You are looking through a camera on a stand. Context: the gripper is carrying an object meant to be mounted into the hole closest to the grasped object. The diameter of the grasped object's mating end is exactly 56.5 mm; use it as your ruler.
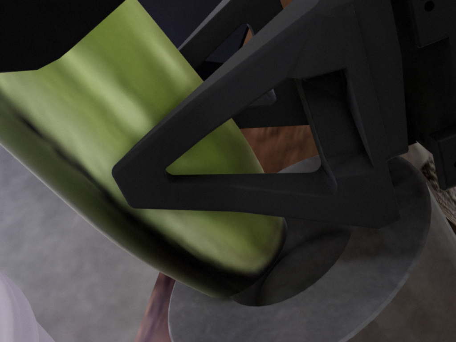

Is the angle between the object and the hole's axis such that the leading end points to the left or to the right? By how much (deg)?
3° right
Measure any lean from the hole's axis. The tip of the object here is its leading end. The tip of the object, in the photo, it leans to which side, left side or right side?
right
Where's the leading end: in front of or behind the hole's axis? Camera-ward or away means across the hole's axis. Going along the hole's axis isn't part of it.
behind
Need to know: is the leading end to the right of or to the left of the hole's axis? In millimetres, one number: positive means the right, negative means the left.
-15
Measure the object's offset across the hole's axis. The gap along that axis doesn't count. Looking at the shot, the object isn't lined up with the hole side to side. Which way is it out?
Left
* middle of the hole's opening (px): [284, 244]
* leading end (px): [243, 253]
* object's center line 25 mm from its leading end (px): [205, 213]
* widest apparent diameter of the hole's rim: 150 px
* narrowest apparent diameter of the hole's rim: 86 px
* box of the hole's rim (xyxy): [222, 192, 352, 306]
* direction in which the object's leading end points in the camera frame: [0.61, 0.69, 0.39]
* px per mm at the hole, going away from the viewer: 1.4
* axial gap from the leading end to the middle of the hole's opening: 3 mm
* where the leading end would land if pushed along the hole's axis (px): [247, 257]
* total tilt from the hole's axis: 3°
